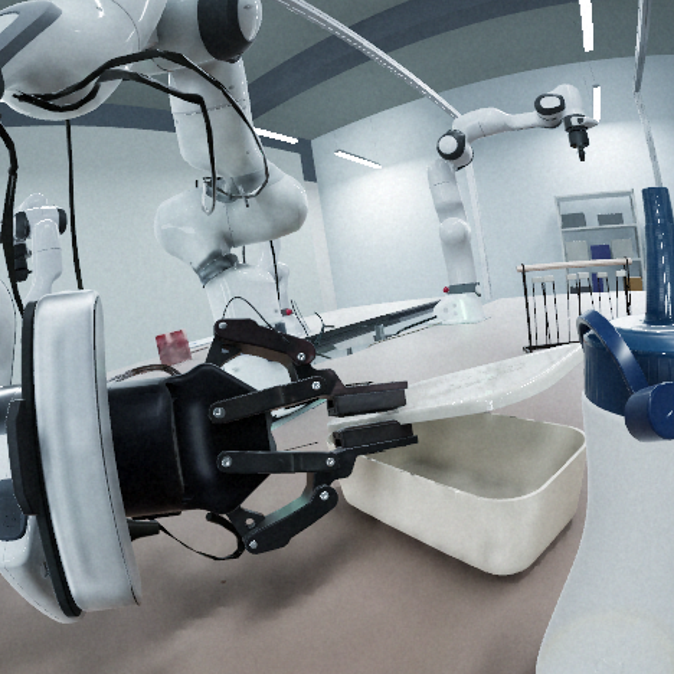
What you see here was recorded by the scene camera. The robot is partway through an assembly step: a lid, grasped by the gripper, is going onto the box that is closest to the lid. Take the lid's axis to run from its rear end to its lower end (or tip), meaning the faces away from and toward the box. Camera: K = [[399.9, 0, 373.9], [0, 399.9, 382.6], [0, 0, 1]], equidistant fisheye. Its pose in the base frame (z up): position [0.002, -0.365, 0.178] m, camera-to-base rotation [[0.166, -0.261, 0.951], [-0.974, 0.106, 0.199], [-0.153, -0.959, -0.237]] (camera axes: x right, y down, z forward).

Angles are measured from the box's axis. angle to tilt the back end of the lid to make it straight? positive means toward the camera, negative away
+8°
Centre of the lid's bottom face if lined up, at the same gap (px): (442, 399)
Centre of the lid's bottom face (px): (448, 394)
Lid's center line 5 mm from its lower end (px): (446, 388)
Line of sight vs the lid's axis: 81°
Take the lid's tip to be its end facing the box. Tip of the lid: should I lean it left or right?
Left.
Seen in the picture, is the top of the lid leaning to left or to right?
left
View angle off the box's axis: 67°
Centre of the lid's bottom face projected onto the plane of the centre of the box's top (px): (452, 431)
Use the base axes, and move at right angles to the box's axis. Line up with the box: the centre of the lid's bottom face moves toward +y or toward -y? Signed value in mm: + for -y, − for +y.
-4.3
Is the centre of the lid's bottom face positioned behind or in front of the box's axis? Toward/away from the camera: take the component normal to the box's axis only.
Behind
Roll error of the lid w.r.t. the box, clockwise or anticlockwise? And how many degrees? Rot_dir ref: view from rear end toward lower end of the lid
3° anticlockwise
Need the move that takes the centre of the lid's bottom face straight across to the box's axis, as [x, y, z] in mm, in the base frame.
[-8.8, 4.3, 0.0]
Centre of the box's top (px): (446, 436)
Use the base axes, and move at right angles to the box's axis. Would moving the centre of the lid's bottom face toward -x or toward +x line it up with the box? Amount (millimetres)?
Can't tell exactly from this view: probably between 17.0 mm -x and 5.0 mm -x. A closer look or another angle would help.
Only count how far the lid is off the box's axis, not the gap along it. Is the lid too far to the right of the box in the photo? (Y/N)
Y
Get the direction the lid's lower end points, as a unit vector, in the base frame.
[-0.13, -0.22, -0.97]
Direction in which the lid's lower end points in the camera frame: [0.34, 0.94, 0.06]
